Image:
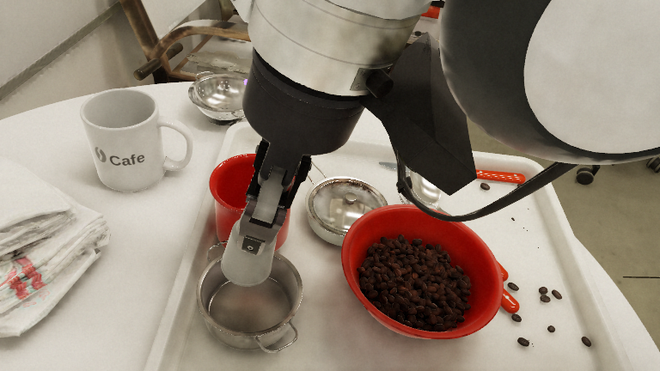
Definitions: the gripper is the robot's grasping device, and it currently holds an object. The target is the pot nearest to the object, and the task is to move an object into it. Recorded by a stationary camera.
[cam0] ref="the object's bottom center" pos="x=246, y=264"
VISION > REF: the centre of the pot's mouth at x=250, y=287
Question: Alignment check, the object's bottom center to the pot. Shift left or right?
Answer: Right

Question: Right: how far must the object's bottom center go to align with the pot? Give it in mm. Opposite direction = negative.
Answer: 4.2

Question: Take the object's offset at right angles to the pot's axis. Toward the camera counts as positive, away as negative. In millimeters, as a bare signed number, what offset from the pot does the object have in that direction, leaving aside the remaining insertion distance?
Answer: -14.1

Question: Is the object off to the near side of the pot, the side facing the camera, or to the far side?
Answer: far

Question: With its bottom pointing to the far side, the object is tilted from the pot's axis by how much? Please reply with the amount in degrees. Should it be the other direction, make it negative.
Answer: 3

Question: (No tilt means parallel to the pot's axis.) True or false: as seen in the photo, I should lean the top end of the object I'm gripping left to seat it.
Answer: True

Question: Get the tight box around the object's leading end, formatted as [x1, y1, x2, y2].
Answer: [220, 244, 271, 286]

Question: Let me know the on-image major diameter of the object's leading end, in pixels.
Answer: 51

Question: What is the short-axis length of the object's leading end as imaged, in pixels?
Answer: 42

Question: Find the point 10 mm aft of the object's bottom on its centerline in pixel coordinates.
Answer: x=247, y=258

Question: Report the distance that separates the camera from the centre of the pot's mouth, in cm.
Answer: 45.0 cm

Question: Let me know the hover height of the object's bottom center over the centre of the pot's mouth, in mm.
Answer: 17.0

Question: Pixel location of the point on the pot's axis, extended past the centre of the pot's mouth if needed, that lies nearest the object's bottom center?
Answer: x=250, y=277

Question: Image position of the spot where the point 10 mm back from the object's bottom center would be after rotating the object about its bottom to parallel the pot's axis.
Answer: x=246, y=258

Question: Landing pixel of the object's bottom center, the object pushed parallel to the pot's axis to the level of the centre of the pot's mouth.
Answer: x=246, y=275
